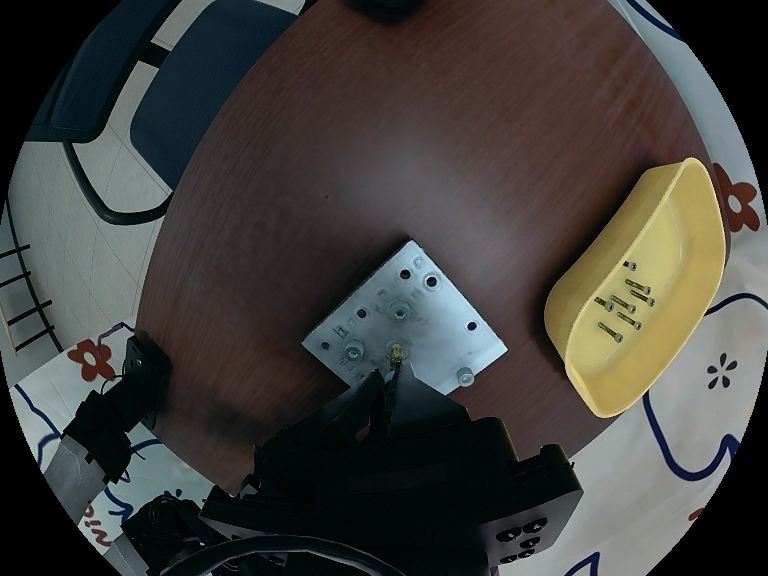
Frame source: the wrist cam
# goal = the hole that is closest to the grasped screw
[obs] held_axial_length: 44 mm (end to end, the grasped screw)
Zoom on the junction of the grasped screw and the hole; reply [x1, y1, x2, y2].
[360, 290, 460, 390]
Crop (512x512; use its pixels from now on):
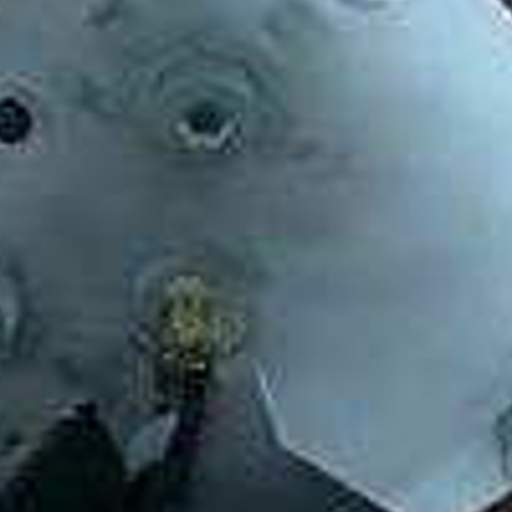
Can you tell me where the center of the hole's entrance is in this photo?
[189, 301]
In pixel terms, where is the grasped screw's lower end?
[188, 298]
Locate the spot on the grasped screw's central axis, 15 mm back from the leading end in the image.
[187, 359]
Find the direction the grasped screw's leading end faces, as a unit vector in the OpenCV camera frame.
[0.05, -0.30, 0.95]
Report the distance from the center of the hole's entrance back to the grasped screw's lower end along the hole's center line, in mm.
9.4
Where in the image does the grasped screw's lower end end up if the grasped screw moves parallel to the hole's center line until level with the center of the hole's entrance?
[189, 263]
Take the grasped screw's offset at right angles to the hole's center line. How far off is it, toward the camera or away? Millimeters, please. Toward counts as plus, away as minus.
+6.1 mm
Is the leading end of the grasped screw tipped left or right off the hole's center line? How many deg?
1 degree left
